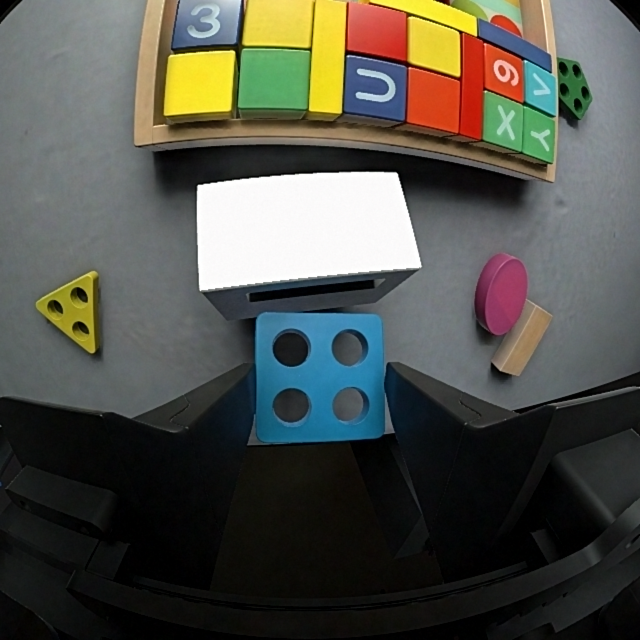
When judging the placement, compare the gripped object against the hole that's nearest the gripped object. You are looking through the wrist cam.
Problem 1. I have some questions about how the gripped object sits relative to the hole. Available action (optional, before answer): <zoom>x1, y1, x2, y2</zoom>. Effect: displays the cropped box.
<zoom>200, 230, 490, 520</zoom>
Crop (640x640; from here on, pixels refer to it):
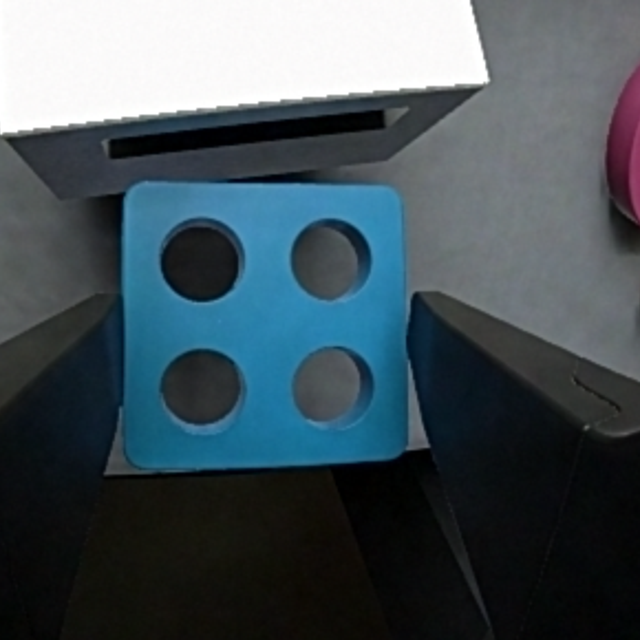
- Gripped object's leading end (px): (263, 187)
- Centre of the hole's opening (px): (256, 133)
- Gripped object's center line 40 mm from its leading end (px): (266, 437)
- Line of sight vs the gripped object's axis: 79 degrees
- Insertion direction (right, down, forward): [-0.14, -0.98, 0.15]
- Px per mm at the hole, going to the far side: 1.5
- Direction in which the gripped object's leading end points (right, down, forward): [-0.01, -0.98, 0.18]
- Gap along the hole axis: 9.1 mm
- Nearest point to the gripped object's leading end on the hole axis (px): (264, 187)
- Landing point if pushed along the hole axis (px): (255, 133)
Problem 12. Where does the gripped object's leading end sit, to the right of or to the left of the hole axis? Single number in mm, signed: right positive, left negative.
-0.2
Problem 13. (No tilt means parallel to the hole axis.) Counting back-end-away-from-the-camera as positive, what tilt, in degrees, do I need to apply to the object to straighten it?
2 degrees
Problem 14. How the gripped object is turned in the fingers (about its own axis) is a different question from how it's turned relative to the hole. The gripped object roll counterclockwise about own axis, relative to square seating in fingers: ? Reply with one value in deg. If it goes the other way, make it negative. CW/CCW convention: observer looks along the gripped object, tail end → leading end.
-6
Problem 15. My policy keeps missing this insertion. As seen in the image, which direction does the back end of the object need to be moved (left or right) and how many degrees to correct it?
Right, 8 degrees
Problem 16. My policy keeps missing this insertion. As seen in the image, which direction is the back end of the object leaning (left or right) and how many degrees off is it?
Left, 8 degrees
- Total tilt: 8 degrees
